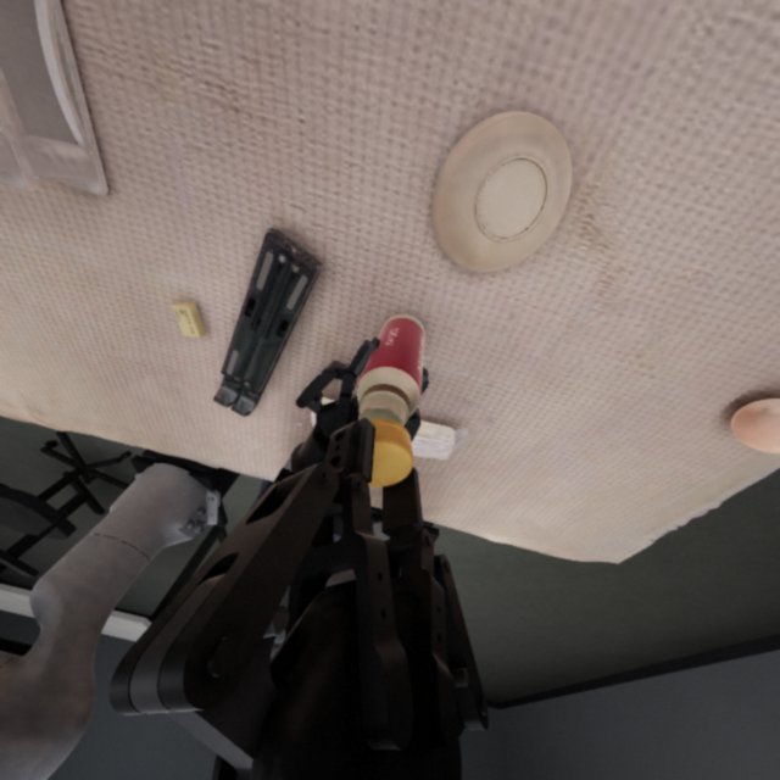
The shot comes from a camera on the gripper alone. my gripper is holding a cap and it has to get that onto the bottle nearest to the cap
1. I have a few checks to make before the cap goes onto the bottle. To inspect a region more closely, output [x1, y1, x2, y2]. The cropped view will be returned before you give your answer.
[310, 340, 440, 470]
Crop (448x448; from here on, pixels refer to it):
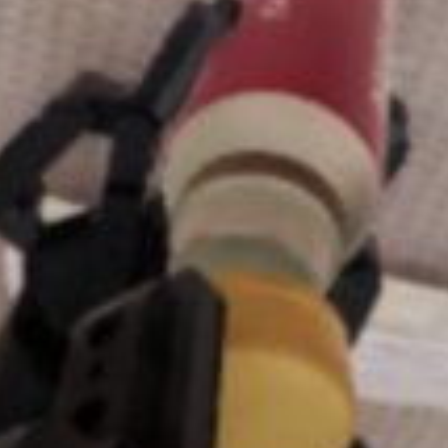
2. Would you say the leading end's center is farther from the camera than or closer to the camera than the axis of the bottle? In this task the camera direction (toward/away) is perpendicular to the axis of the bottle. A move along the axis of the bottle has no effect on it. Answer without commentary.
Closer
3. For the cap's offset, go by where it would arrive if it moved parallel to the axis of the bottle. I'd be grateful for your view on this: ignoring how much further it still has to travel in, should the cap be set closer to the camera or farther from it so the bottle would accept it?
farther
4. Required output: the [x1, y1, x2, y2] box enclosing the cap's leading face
[126, 270, 348, 429]
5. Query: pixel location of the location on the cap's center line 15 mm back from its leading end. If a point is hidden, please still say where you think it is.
(240,421)
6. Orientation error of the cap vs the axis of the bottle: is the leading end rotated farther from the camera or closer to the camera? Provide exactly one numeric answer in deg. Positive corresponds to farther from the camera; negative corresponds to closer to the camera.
2
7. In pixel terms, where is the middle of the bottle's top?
(245,292)
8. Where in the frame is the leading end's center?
(238,355)
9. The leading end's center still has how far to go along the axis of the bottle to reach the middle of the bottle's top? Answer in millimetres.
25.3 mm
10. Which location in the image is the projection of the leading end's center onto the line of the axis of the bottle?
(223,382)
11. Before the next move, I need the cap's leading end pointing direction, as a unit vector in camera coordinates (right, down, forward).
[-0.06, -0.56, 0.83]
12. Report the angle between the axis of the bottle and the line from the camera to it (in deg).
43 degrees
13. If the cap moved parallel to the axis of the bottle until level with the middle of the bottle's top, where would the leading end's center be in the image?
(258,265)
